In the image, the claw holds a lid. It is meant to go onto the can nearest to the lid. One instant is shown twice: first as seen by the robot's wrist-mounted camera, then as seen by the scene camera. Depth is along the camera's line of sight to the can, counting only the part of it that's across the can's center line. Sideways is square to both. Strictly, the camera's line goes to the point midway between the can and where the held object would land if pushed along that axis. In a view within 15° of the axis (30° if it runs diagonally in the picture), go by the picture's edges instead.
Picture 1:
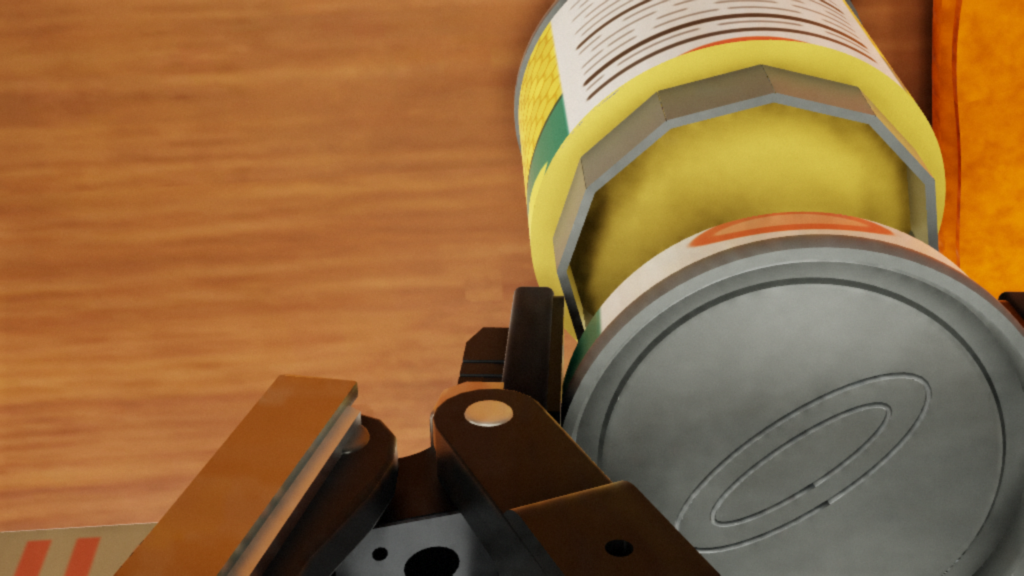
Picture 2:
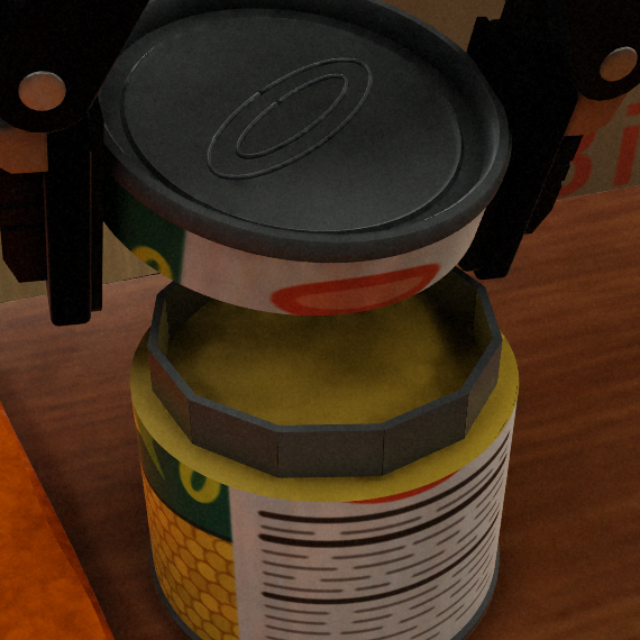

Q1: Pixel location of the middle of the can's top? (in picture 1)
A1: [748, 266]
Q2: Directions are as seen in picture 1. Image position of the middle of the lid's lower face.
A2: [786, 430]
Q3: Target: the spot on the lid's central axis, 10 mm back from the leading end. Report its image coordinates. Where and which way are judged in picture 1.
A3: [799, 467]
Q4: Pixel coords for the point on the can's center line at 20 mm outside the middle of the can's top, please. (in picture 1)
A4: [780, 355]
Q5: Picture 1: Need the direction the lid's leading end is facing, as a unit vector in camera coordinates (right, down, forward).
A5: [0.06, -0.35, 0.93]
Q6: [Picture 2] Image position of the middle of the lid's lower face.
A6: [285, 163]
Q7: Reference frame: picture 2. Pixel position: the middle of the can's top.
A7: [322, 315]
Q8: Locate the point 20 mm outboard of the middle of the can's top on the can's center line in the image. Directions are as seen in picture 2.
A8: [322, 205]
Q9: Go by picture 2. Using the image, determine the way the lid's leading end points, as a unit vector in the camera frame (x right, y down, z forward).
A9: [-0.14, 0.69, 0.71]
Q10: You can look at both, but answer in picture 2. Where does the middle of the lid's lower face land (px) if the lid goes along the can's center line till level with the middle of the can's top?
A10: [288, 277]
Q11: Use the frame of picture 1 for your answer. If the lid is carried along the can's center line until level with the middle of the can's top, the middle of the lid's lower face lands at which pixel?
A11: [753, 332]
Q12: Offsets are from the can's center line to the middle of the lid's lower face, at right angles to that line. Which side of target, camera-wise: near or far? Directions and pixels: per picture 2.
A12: Far.
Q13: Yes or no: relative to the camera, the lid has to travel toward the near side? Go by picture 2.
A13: Yes
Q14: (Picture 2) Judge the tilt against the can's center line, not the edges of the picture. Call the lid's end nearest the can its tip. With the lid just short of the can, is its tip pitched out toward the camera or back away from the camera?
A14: Back away from the camera
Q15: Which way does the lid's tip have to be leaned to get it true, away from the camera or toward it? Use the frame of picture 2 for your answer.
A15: Toward
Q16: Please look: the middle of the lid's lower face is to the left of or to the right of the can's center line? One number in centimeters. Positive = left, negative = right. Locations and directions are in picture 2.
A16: 0.6
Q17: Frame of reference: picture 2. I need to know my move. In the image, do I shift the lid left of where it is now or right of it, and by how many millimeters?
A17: Right of it, 6 mm
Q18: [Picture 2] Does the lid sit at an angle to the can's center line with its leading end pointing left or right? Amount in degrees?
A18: 10° left
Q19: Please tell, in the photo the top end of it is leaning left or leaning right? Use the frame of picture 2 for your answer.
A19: right
